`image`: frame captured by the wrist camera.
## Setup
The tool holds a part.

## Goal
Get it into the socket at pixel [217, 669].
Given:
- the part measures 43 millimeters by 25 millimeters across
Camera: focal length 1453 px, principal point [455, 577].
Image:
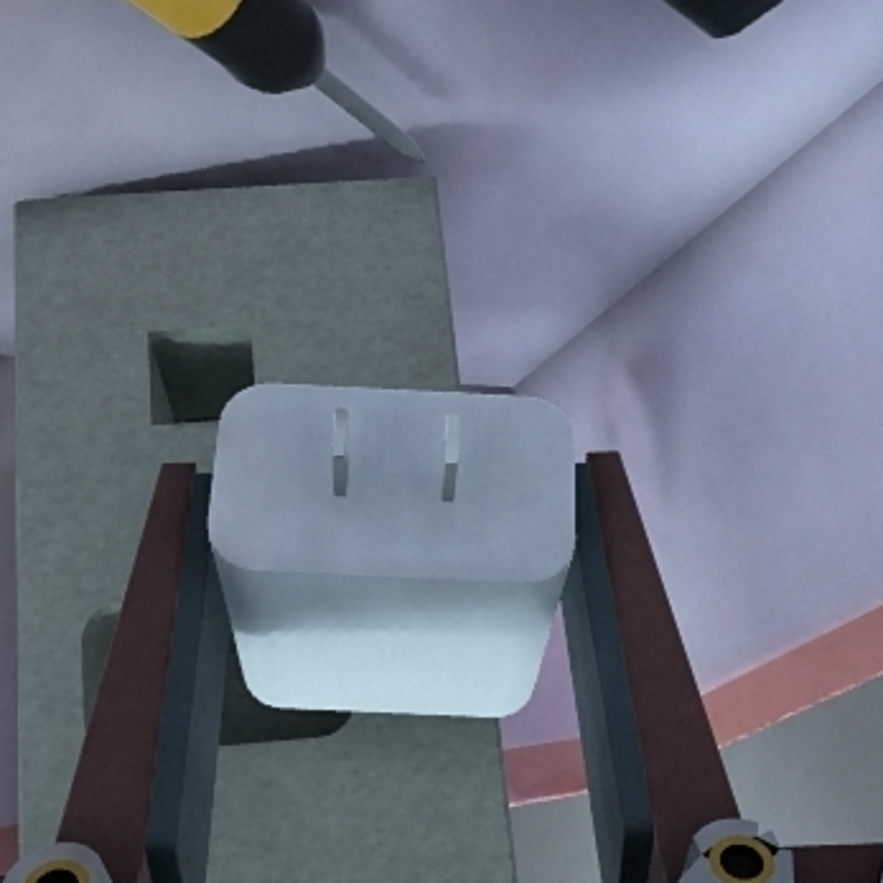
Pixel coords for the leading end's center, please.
[391, 635]
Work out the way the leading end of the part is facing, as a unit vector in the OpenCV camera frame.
[-0.05, 0.41, 0.91]
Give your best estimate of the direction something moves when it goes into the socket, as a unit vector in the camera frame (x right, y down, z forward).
[-0.06, 0.32, 0.95]
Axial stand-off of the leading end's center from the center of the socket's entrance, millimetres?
23 mm
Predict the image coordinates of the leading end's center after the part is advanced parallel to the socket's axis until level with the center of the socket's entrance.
[389, 675]
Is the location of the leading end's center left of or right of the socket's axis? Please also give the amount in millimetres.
28 mm right
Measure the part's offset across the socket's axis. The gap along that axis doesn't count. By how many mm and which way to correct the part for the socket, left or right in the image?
28 mm left
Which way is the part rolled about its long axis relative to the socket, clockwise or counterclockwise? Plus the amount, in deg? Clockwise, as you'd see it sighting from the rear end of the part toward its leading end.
8° clockwise
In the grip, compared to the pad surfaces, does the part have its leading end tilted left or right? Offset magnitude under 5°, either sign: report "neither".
neither
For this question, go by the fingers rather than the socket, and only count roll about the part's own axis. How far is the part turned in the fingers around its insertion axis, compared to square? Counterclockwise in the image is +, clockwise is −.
-4°
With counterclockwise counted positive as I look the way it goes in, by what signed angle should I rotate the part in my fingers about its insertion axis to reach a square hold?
4°
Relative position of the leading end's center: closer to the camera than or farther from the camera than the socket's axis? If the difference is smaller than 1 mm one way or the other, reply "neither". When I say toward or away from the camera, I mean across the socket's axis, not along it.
closer
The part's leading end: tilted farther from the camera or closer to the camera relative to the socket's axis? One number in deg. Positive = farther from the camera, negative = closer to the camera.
-5
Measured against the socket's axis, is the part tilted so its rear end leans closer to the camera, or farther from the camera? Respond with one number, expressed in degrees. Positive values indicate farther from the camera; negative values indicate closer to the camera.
5
